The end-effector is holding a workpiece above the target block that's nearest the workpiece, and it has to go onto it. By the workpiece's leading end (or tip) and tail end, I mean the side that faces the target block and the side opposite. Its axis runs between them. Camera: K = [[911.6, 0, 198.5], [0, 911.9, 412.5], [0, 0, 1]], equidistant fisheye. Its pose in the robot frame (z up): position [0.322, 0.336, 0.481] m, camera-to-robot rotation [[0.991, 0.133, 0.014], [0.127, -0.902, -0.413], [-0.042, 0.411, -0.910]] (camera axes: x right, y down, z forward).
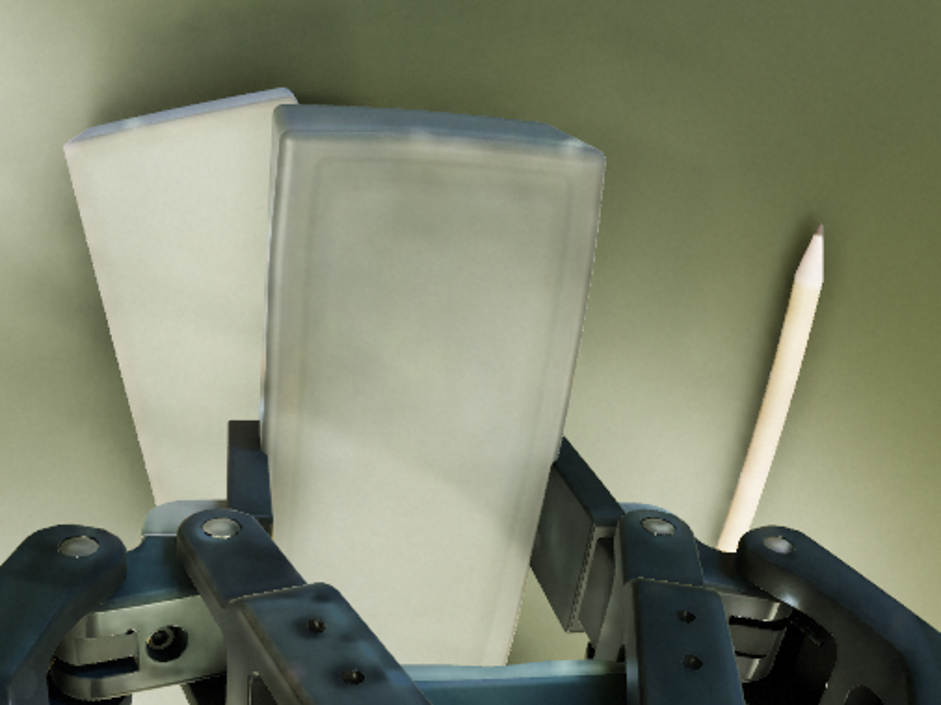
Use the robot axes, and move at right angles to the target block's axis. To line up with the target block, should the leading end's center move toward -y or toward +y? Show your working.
Move to the right ≈ -29.3 mm, along [0.95, 0.31, 0.00]
Move further from the camera ≈ -2.0 mm, along [0.31, -0.95, 0.00]
y: -29.3 × 0.31 + -2.0 × -0.95 = -7.2 mm
Final answer: -y

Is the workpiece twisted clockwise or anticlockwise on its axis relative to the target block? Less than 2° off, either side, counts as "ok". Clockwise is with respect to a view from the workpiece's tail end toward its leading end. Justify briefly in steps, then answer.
Across its leading end, its midline runs from (258, 427) to (503, 435)
Matched to the target block, that would run from (259, 452) to (505, 411)
So it's rolled about 13° clockwise
Final answer: clockwise

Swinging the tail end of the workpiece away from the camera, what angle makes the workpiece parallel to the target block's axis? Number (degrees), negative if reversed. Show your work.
If it were straight, the workpiece would be seen about 27° from end-on
It's seen about 29° from end-on
Its tail end leans 29 - 27 = 2° further from the camera, so its leading end points nearer to the camera
Final answer: -2

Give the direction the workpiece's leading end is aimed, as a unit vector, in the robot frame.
[0.00, 0.03, -1.00]

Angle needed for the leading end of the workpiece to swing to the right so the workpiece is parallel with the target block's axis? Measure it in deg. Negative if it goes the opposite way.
0

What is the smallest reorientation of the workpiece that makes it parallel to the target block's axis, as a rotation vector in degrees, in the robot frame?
[-2, 0, 0]

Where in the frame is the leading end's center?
(383, 431)

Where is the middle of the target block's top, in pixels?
(237, 396)

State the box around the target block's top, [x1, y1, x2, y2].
[62, 97, 377, 631]

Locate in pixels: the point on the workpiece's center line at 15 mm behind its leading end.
(394, 469)

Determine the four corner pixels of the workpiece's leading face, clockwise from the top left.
(272, 100), (549, 121), (453, 671), (244, 668)

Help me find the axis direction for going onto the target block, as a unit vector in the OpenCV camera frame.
[0.04, -0.41, 0.91]

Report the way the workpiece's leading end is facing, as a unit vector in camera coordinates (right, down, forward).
[0.04, -0.44, 0.90]

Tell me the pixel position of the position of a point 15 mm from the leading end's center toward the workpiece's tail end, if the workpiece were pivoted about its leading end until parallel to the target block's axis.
(395, 467)

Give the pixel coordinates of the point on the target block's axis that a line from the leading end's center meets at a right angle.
(236, 445)

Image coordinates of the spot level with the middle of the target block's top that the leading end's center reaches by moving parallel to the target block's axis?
(368, 384)
